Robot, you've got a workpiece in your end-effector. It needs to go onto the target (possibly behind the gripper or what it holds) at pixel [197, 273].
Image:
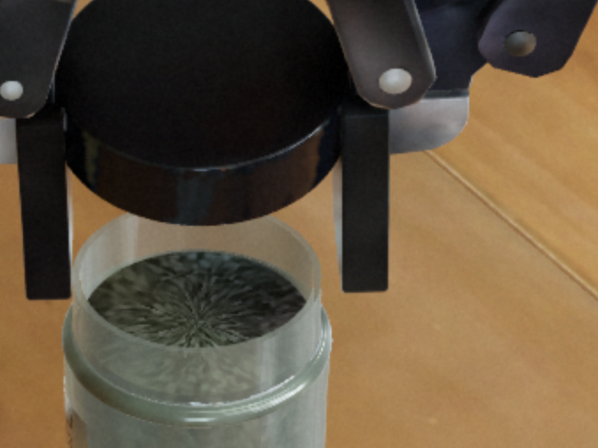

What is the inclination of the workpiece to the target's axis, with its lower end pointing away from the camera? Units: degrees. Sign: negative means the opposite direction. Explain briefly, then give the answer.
If it were straight, the workpiece would be seen about 55° from end-on
It's seen about 46° from end-on
Its top leans 55 - 46 = 9° towards the camera, so its lower end points away from the camera
Answer: 9
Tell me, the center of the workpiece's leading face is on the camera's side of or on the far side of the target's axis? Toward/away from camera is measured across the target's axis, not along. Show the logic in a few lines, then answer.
Lower end at (200, 122), target at (197, 273)
Gap along the axis ≈ 34.6 mm
Pushed straight on, it lands at (199, 300)
Its miss has a component of 26.7 px towards the camera
Scale that way ≈ 3.85 px/mm
Offset = 26.7 / 3.85 = 6.9 mm
Answer: camera's side
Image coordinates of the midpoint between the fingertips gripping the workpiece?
(205, 263)
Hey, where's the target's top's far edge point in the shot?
(197, 199)
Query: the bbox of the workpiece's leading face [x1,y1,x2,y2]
[54, 22, 347, 227]
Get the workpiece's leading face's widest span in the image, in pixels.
292
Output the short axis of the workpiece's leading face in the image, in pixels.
204
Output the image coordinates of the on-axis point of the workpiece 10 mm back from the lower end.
(200, 74)
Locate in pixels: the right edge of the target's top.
(323, 274)
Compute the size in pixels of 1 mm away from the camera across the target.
3.8
